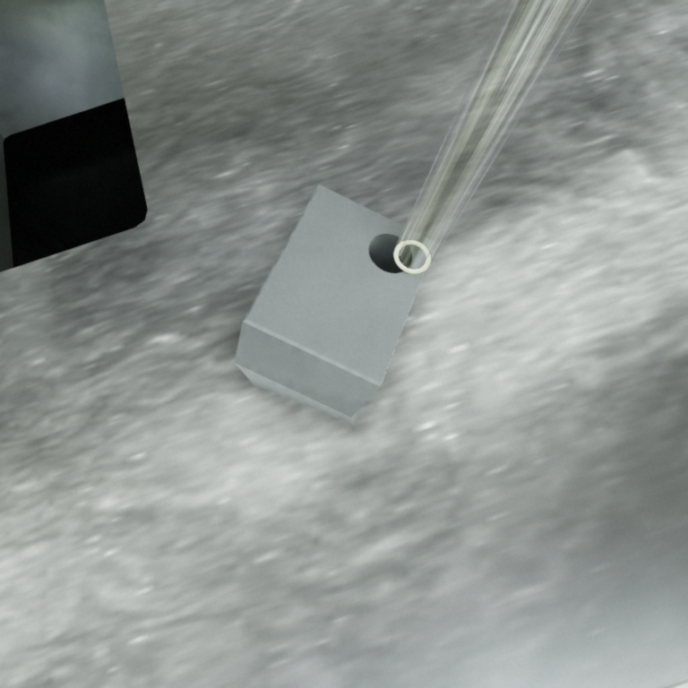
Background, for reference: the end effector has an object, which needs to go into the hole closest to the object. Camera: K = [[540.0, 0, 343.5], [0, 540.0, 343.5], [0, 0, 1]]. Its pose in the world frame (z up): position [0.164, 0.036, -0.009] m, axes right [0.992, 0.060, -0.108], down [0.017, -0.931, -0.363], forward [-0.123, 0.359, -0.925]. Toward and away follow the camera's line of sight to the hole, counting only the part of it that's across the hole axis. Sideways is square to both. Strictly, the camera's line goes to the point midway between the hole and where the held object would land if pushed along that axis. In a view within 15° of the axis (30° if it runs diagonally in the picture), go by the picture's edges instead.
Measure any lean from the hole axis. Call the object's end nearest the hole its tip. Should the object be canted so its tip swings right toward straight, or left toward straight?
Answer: Left
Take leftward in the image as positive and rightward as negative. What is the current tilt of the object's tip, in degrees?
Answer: -4°
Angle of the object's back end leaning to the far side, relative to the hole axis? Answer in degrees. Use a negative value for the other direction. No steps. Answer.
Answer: -6
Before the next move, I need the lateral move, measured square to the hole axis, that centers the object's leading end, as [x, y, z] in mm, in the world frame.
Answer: [-5.4, 0.5, 2.0]
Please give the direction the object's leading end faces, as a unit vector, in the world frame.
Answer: [-0.25, 0.00, -0.97]
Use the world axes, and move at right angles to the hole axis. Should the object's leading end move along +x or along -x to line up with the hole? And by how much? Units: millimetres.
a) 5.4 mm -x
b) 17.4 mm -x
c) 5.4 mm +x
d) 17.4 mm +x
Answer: a
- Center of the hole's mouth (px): (390, 253)
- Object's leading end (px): (412, 257)
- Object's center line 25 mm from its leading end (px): (441, 201)
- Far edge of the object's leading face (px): (420, 243)
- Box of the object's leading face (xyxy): [392, 240, 431, 274]
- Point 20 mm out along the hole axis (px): (418, 206)
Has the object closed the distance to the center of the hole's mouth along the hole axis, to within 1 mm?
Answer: Yes
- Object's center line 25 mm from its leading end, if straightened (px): (452, 197)
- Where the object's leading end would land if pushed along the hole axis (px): (411, 258)
